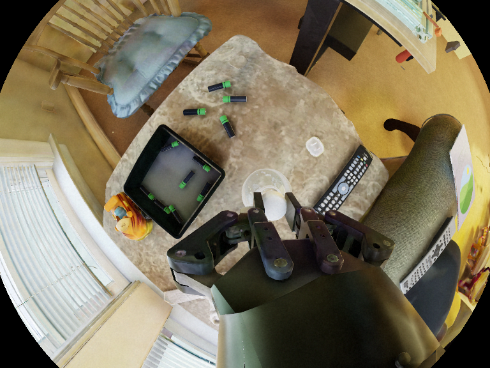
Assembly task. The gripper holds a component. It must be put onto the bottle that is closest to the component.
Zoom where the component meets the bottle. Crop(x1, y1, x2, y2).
crop(210, 150, 310, 250)
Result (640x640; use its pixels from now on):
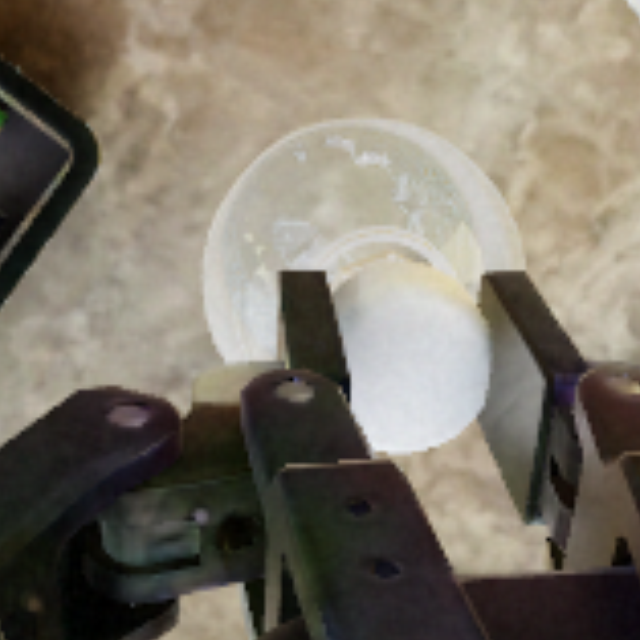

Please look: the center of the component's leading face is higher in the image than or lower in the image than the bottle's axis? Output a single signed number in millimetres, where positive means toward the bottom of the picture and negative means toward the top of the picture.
+2.3

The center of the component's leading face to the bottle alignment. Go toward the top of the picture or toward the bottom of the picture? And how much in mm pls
Up, 2.3 mm

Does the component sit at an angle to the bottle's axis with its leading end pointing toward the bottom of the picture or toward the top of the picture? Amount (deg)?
Up, 10.6 degrees

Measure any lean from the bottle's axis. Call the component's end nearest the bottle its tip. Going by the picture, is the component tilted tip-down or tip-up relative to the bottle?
tip-up

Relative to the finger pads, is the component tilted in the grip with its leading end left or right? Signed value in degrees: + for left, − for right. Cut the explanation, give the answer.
0.0

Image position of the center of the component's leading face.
(397, 346)

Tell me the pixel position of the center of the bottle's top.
(389, 324)

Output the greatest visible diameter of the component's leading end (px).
177 px

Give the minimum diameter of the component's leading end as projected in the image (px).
162 px

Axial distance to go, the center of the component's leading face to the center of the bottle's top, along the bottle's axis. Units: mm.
Hard to tell from nearly end-on: probably 0 to 15 mm. A look from the side would settle it.

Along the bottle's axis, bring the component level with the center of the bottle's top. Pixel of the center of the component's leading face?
(393, 339)

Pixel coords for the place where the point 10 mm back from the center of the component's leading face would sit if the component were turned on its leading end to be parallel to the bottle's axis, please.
(404, 359)

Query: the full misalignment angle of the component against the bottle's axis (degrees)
11.2 degrees
